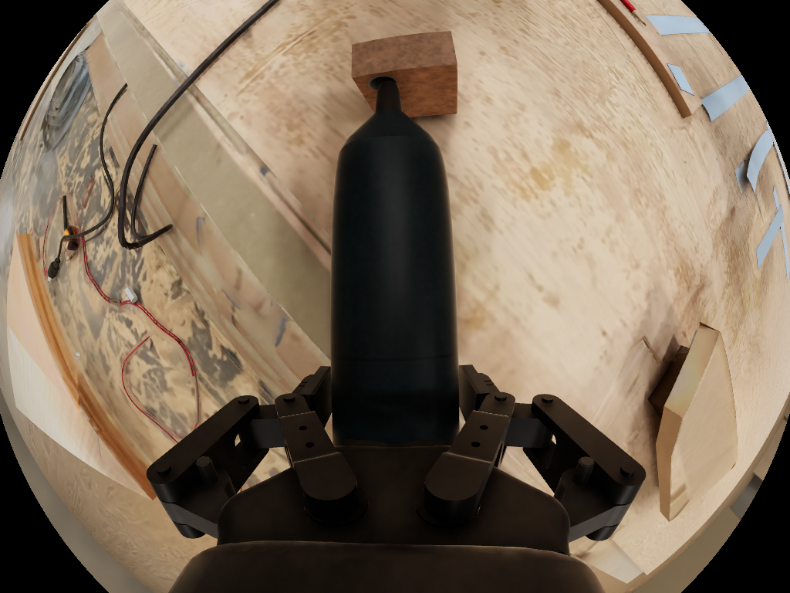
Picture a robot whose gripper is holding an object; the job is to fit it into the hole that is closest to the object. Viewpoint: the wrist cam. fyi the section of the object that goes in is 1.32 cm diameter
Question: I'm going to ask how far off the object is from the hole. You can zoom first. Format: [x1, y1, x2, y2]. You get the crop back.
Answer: [310, 60, 430, 180]
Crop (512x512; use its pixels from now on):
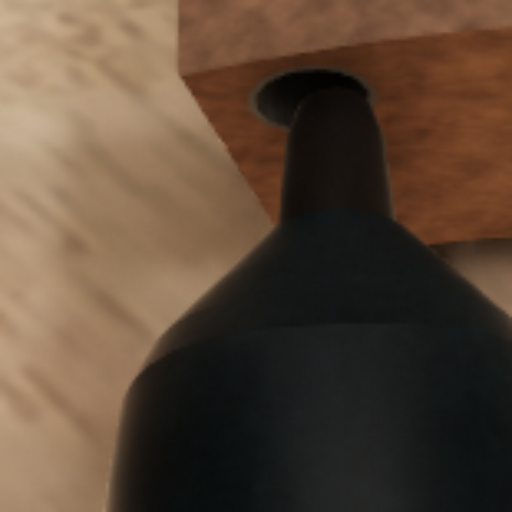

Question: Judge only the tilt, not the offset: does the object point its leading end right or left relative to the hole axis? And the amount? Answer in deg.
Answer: 1 degree right

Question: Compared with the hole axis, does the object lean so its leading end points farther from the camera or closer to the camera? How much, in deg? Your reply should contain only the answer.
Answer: 14 degrees farther

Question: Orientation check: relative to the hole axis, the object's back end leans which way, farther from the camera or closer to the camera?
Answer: Closer
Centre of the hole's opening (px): [312, 100]
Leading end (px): [334, 113]
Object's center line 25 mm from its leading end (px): [337, 243]
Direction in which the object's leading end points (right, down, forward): [-0.02, -0.99, 0.11]
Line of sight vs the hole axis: 55 degrees
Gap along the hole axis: 2.1 mm
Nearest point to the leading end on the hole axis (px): [312, 112]
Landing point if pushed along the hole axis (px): [333, 101]
